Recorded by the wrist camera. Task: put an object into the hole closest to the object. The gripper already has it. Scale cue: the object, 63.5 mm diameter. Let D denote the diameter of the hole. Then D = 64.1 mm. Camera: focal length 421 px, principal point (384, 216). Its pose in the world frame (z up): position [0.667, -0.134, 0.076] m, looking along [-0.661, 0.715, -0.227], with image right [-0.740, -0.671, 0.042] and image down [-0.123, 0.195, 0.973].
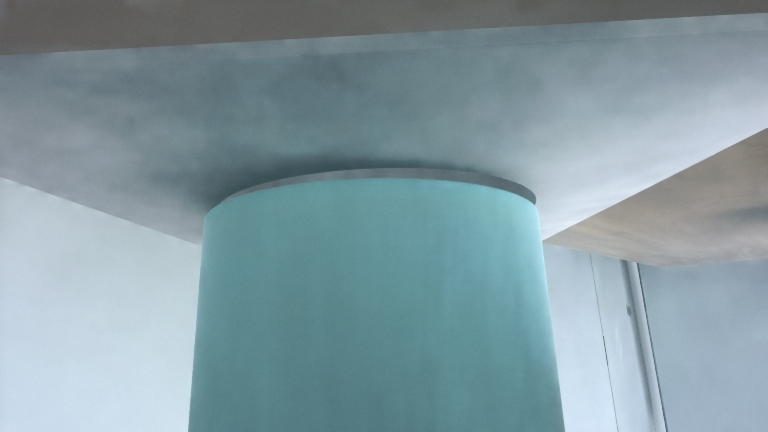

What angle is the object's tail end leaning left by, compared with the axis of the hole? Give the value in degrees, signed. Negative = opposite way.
1

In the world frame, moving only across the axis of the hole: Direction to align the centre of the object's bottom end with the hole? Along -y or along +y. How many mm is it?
+y, 2 mm

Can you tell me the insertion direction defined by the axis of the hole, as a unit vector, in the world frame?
[0.00, 0.00, -1.00]

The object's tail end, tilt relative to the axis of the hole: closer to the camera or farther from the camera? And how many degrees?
closer, 1°

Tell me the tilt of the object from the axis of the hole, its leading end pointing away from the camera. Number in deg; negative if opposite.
1

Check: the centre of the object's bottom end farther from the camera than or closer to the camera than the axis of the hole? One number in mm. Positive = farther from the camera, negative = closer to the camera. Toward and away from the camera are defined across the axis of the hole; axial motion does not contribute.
-3

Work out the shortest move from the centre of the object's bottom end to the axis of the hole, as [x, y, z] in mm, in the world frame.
[-3.0, 1.9, 0.0]

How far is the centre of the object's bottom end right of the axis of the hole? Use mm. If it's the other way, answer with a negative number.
-1

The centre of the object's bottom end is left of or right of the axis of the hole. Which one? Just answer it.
left

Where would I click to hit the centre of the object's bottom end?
(373, 228)

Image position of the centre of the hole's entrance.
(377, 219)

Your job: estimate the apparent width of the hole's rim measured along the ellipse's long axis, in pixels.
320 px

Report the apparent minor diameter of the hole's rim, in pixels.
75 px

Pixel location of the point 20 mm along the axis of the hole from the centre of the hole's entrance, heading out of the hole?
(381, 315)

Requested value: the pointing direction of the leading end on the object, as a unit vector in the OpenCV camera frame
[-0.03, -0.97, 0.24]

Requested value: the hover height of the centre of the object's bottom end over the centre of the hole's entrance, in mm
3 mm

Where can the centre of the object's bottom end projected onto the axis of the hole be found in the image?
(378, 232)

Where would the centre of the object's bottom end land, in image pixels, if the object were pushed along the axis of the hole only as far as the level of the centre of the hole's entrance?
(372, 215)
